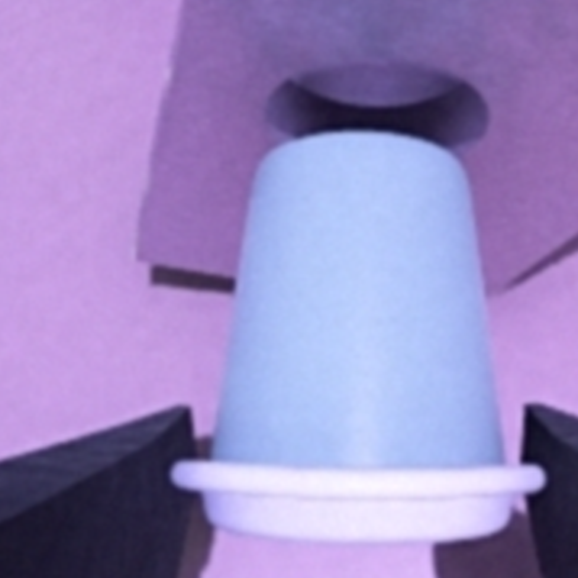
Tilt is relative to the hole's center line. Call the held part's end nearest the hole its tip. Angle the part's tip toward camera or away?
away
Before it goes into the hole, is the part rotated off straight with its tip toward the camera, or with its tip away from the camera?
It's rotated with its tip toward the camera.
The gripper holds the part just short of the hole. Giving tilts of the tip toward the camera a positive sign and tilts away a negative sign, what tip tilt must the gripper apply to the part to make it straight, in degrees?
-5°
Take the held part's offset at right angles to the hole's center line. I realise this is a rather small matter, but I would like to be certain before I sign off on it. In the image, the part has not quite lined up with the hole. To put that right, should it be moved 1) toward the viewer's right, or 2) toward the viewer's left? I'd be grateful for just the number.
1
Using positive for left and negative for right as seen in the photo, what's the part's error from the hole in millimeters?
+1.7 mm
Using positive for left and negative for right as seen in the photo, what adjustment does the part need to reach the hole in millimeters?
-1.7 mm
